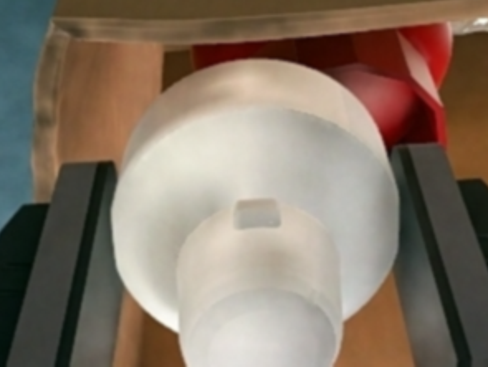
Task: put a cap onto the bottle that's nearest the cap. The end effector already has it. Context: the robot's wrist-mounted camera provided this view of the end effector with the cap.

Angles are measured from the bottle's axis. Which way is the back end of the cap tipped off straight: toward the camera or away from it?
The back end is tipped toward the camera.
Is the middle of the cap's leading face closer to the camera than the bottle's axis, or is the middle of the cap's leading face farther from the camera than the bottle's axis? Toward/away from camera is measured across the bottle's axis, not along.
closer
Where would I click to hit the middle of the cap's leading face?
[255, 176]
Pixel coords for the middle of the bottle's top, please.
[343, 148]
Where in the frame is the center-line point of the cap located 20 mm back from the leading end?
[258, 260]
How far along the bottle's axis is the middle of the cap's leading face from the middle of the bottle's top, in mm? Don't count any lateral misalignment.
6 mm
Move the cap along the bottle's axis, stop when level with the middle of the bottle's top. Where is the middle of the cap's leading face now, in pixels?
[253, 148]
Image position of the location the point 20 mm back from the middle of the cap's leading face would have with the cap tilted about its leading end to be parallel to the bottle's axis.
[263, 282]
